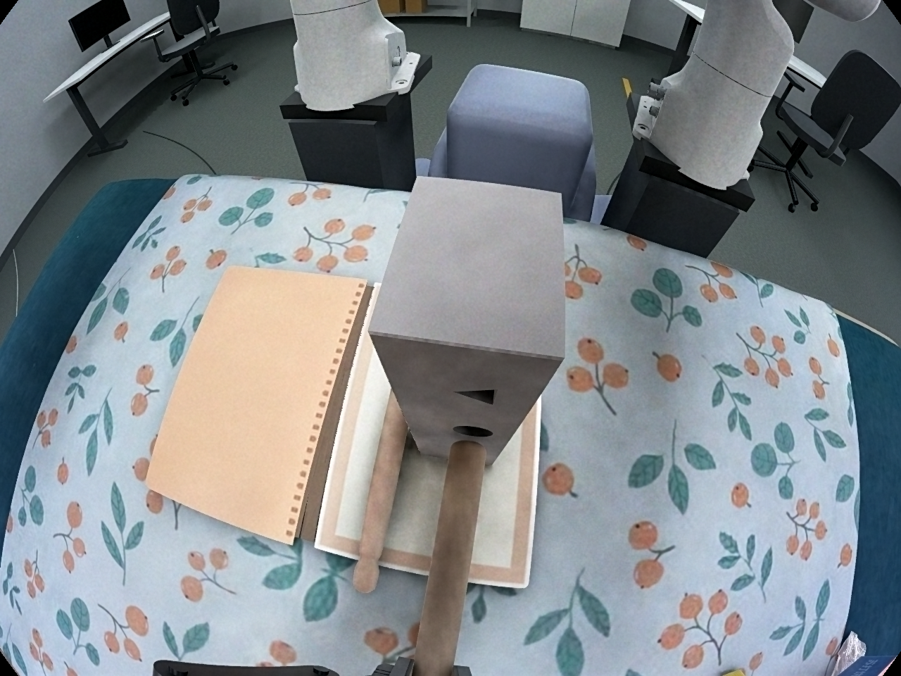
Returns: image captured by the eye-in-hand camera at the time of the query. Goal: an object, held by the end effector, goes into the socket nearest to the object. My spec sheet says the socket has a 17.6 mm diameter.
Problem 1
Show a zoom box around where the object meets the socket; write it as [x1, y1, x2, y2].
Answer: [360, 420, 550, 610]
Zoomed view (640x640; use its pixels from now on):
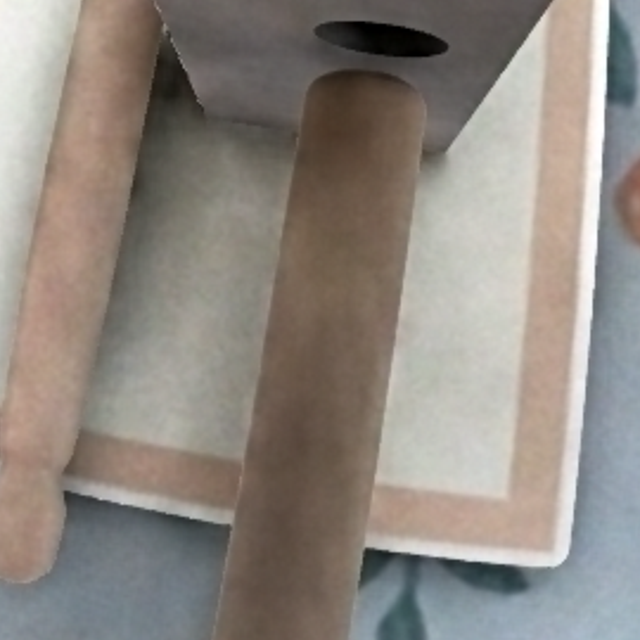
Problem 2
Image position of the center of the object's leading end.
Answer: (369, 74)
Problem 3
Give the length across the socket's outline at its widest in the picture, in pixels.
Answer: 136 px
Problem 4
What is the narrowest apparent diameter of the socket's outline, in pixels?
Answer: 32 px
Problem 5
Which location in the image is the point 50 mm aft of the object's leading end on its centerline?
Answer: (313, 439)
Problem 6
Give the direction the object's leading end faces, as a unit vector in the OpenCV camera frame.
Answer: [0.15, -0.84, 0.53]
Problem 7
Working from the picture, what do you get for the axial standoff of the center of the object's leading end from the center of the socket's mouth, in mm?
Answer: 2.6 mm
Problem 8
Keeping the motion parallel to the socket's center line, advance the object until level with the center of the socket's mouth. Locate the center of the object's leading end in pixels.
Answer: (372, 56)
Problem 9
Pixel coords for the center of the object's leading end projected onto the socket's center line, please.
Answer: (378, 59)
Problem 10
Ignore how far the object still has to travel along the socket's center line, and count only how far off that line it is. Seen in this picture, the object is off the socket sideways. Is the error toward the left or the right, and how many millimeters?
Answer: Toward the left, 0.9 mm
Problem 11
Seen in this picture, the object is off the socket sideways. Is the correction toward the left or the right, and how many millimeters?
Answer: Toward the right, 0.9 mm
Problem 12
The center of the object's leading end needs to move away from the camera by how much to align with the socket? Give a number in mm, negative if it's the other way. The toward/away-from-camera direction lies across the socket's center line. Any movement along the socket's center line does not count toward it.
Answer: -10.2
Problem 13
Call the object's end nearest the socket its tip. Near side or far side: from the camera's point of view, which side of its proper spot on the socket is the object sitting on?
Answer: Far side
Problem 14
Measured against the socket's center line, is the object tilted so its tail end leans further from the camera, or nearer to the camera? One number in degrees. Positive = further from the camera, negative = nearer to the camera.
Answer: -5
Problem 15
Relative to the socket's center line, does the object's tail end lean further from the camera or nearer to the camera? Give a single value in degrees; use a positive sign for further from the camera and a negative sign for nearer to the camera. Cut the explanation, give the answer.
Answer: -5
